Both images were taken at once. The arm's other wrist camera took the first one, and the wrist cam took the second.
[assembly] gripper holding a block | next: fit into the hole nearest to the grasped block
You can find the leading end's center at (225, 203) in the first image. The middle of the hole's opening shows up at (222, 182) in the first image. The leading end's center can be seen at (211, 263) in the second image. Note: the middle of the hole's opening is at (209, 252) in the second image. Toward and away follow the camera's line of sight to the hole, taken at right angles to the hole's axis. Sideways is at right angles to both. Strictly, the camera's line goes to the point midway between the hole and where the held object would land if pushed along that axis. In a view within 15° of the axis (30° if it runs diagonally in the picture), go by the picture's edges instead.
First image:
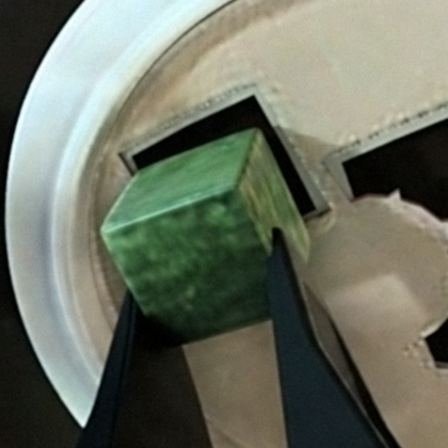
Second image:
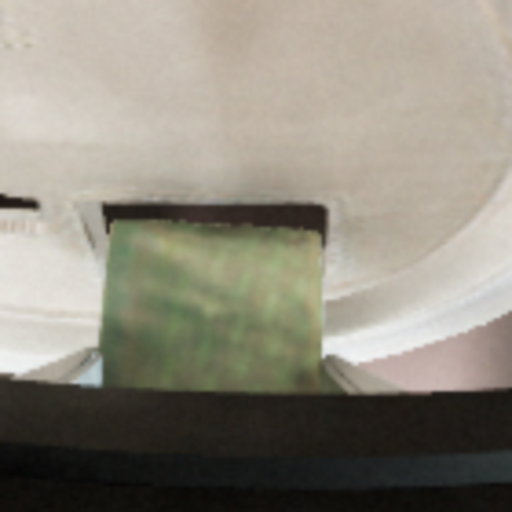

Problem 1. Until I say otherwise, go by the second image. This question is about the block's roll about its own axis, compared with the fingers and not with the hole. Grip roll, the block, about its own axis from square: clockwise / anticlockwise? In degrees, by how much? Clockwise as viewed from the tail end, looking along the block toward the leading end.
Clockwise, 2 degrees
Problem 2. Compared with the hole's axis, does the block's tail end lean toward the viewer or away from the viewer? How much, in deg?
0 degrees
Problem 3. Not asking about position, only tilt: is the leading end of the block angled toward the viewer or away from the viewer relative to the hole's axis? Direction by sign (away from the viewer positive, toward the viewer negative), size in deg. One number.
0
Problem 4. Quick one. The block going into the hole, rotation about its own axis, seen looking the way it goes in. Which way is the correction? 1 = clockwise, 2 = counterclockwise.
2
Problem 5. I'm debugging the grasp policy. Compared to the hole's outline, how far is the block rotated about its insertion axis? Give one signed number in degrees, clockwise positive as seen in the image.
7°
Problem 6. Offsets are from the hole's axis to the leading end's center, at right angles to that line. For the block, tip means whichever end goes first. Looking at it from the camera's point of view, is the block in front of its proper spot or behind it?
front
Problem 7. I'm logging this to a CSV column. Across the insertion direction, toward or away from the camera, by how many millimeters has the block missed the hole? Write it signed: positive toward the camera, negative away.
4
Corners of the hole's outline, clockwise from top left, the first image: (113, 154), (253, 79), (332, 211), (195, 274)
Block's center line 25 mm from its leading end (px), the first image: (203, 260)
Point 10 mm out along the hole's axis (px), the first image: (213, 202)
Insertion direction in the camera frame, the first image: [0.14, -0.41, 0.90]
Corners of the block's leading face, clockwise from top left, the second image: (109, 213), (322, 225), (299, 303), (114, 292)
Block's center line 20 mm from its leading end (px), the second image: (206, 385)
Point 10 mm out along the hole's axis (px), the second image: (206, 311)
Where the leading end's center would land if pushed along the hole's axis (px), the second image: (212, 243)
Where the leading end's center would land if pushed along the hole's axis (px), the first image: (227, 197)
